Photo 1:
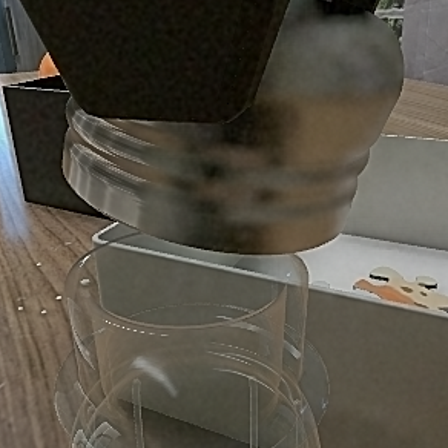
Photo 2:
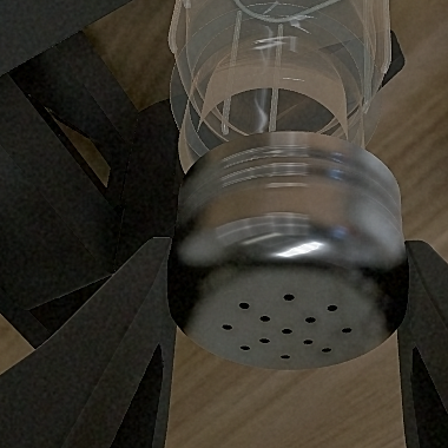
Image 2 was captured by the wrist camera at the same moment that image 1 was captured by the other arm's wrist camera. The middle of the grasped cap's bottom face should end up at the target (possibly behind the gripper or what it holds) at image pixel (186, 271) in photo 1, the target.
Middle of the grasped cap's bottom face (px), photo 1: [207, 181]
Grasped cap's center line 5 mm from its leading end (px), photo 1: [216, 140]
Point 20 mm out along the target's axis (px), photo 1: [179, 103]
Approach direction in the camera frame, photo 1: [0.03, 0.86, 0.51]
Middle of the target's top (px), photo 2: [271, 154]
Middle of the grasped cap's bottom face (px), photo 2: [289, 204]
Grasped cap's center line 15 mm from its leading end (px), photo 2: [288, 290]
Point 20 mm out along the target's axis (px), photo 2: [264, 237]
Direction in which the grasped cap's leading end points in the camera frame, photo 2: [0.01, -0.74, 0.67]
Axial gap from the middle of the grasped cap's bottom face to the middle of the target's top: 10.7 mm
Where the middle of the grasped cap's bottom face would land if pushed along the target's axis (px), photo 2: [291, 162]
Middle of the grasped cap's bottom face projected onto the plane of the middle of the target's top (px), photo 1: [209, 262]

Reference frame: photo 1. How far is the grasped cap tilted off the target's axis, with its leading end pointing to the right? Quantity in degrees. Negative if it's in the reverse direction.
-12.3

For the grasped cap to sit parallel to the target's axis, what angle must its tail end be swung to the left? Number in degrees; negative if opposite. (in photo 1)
+12.3

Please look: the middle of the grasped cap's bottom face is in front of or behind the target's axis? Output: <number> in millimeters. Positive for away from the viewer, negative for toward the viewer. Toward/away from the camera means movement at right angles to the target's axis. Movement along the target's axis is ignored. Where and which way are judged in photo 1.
+2.2

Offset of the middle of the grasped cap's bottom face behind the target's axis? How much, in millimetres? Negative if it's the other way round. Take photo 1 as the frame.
+2.2

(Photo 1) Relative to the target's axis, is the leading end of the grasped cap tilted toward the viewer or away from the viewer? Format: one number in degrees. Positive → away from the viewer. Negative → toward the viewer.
+4.9

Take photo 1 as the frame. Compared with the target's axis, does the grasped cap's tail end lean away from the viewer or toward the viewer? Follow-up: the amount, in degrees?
4.9 degrees toward

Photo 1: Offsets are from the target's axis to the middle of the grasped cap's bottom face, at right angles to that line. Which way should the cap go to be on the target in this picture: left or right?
left

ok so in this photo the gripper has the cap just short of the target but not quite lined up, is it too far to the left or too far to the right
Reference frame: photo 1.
too far to the right
